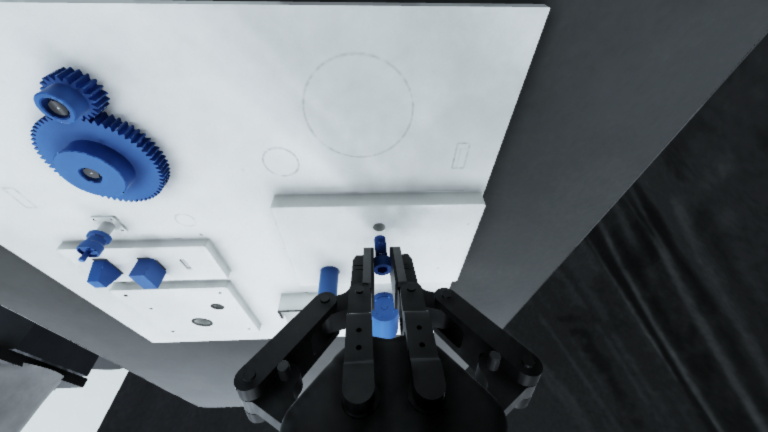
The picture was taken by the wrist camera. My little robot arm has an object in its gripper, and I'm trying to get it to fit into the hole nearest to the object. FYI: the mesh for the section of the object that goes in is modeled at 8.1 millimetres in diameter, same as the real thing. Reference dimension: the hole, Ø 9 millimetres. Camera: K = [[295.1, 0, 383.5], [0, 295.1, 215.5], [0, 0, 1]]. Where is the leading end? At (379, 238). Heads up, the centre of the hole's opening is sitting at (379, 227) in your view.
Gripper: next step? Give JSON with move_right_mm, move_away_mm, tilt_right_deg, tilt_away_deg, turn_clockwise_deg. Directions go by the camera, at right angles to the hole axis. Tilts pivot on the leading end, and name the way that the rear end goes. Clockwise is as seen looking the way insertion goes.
{"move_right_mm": -0.1, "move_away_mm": -3.8, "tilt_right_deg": -3, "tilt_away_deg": 3, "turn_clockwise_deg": 0}

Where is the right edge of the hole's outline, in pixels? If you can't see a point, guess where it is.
(385, 227)

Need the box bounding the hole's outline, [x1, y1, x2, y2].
[373, 223, 385, 231]

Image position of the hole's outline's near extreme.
(379, 223)

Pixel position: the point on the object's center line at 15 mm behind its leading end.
(381, 254)

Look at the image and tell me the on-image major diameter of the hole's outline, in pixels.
12

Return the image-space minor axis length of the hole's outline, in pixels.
8

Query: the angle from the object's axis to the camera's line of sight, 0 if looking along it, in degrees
49

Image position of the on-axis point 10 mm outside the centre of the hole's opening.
(379, 237)

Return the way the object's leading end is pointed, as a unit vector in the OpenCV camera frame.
[-0.08, -0.69, 0.72]

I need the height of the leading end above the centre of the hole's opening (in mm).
7.5

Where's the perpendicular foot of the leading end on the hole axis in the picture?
(379, 235)

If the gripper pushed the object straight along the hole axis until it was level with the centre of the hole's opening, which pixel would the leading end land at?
(379, 230)
